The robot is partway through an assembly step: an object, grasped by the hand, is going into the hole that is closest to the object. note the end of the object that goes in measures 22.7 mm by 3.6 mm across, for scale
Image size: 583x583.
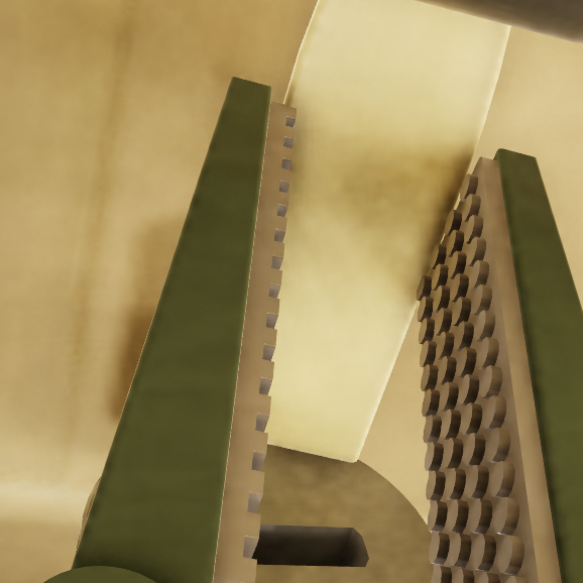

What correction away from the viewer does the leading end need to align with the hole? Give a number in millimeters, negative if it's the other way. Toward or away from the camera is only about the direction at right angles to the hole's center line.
-18

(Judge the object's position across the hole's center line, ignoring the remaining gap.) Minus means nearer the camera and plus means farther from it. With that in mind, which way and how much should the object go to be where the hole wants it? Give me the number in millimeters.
-18 mm

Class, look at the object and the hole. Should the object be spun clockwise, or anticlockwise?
anticlockwise

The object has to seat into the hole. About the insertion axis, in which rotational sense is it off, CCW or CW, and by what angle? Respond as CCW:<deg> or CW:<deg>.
CW:13

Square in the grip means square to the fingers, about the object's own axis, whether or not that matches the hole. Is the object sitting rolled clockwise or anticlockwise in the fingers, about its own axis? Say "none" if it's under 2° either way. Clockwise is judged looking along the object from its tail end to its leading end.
none

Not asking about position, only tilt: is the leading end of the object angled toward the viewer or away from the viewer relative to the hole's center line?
toward

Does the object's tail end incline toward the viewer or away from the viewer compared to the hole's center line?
away

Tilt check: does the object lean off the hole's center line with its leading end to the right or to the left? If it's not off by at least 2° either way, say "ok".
ok

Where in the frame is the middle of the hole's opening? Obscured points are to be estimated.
(271,544)

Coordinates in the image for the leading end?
(279,442)

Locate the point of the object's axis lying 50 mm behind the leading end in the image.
(385,112)

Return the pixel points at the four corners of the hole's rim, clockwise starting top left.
(168,521), (359,527), (372,567), (174,562)

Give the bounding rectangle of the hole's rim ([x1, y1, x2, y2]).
[168, 521, 372, 567]

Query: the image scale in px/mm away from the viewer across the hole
5.5

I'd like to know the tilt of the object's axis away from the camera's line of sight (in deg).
53°

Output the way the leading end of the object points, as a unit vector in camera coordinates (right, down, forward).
[-0.26, 0.79, 0.55]

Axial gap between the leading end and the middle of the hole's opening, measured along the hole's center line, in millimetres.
2 mm

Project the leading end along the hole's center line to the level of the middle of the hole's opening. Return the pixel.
(275,453)

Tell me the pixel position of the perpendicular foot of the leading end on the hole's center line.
(275,532)
